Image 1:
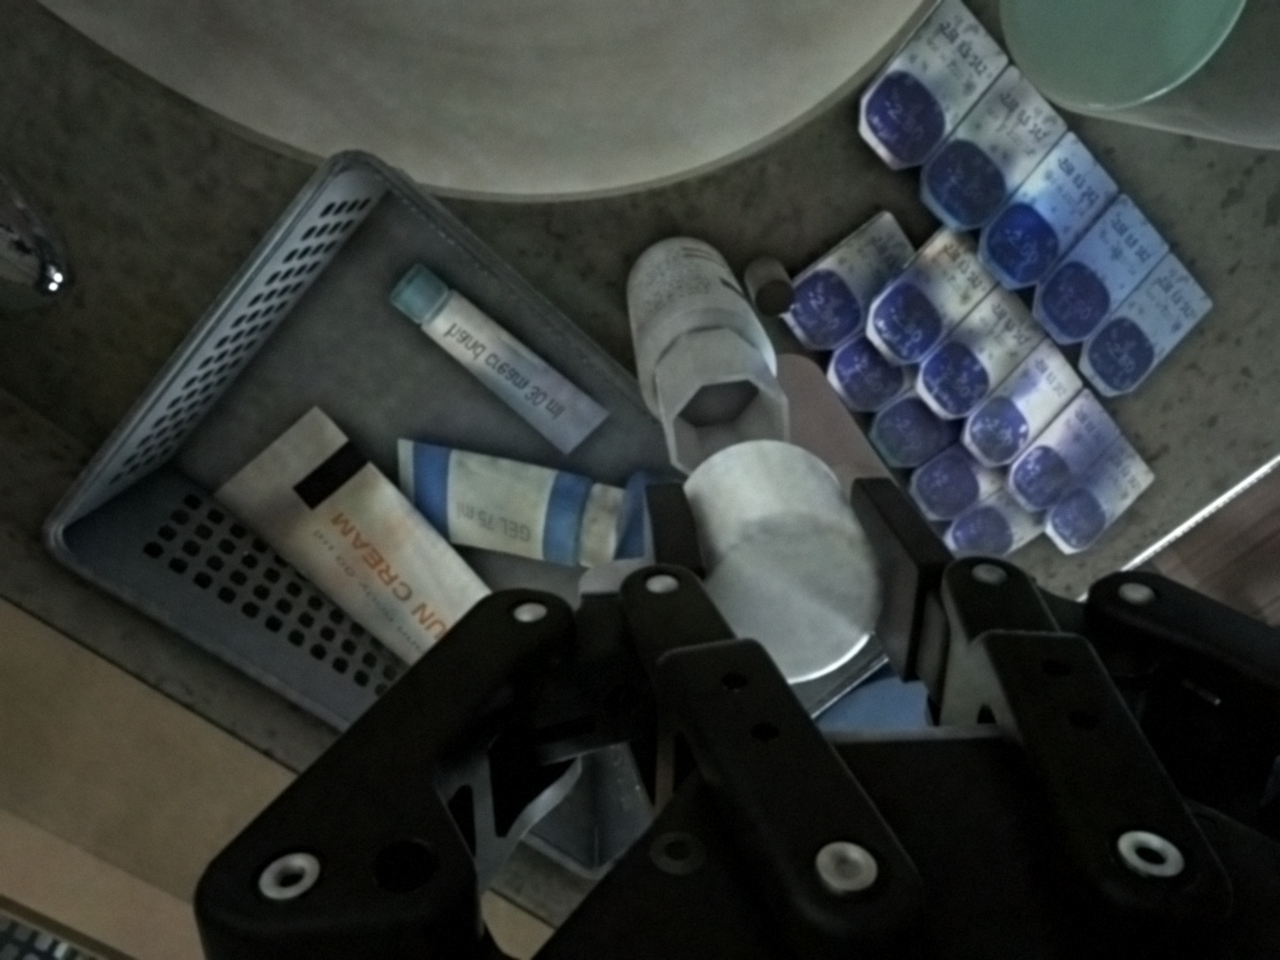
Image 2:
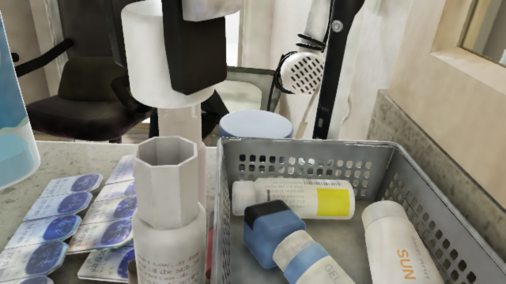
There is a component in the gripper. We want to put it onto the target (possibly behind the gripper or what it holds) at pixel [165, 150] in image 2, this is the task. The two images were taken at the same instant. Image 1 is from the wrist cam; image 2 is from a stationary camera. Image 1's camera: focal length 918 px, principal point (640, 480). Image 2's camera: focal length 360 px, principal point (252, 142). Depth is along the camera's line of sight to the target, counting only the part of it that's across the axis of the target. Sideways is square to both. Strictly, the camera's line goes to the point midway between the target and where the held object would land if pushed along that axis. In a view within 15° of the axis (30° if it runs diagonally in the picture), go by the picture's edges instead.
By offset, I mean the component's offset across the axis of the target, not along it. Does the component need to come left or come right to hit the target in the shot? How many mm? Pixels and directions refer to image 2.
Left, 5 mm
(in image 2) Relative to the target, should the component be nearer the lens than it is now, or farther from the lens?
Nearer
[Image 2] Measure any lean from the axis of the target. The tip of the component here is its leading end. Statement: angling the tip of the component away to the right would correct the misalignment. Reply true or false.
false
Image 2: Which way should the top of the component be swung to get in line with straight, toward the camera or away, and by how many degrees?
Away from the camera, 3°
